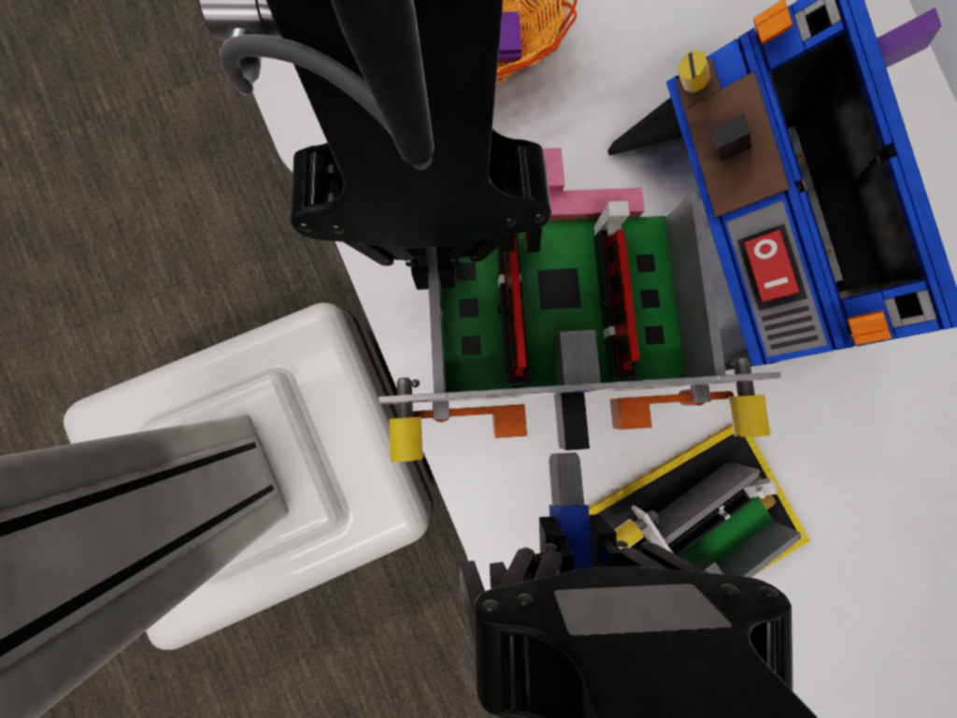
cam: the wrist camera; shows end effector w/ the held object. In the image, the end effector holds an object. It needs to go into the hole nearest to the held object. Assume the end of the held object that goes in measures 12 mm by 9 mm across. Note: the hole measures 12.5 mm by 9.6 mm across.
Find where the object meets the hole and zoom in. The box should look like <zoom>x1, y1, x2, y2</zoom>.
<zoom>420, 370, 660, 610</zoom>
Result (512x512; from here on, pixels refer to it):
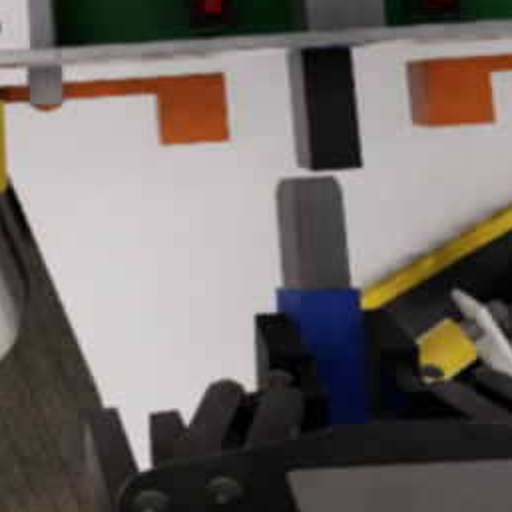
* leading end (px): [306, 176]
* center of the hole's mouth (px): [340, 45]
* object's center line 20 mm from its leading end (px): [315, 272]
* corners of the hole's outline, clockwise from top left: [305, 48], [317, 45], [377, 42], [362, 45]
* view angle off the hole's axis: 88°
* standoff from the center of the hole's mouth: 28.2 mm
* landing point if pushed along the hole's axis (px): [296, 48]
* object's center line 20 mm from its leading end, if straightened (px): [314, 271]
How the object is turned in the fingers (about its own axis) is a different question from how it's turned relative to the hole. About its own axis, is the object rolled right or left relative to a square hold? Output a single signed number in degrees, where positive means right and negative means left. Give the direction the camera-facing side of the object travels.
+13
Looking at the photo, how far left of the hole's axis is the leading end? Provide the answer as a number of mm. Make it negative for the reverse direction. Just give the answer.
+9.6
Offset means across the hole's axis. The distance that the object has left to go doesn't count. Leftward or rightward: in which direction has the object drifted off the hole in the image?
Leftward
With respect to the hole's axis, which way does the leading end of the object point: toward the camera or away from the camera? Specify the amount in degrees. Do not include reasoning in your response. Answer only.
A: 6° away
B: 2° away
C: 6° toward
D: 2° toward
A
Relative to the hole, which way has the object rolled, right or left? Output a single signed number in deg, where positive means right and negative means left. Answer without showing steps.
+11
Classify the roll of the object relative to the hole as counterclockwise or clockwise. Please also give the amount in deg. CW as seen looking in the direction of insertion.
11° clockwise
